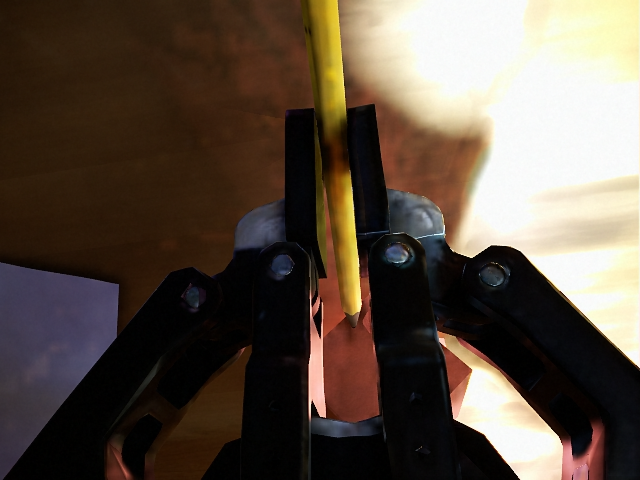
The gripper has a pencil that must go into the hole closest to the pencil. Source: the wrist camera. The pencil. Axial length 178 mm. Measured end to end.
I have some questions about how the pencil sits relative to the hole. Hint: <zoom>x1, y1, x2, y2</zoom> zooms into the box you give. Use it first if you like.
<zoom>270, 250, 410, 390</zoom>
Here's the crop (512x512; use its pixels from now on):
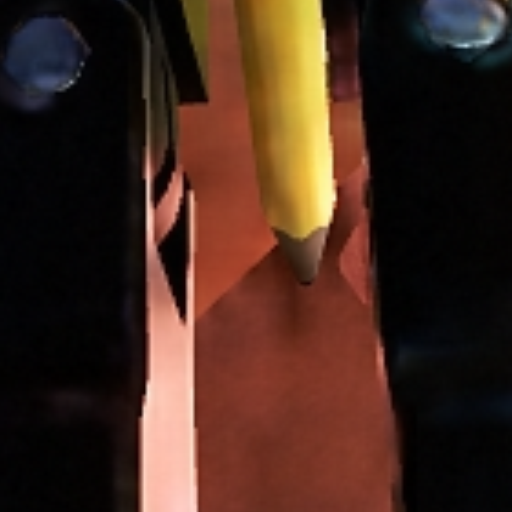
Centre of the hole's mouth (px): (394, 259)
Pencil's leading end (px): (306, 280)
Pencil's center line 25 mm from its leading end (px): (293, 159)
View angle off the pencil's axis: 28°
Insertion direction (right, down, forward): [0.11, 0.53, 0.84]
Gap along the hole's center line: 1.2 mm
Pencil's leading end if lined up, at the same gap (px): (393, 255)
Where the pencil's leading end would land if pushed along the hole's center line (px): (306, 284)
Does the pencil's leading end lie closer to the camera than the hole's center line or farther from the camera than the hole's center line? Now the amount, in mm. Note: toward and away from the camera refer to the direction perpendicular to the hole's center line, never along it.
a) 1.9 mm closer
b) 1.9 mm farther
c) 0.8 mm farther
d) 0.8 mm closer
a
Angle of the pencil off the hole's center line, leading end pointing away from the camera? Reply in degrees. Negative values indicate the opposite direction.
-4
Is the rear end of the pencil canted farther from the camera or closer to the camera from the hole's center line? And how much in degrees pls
4° farther
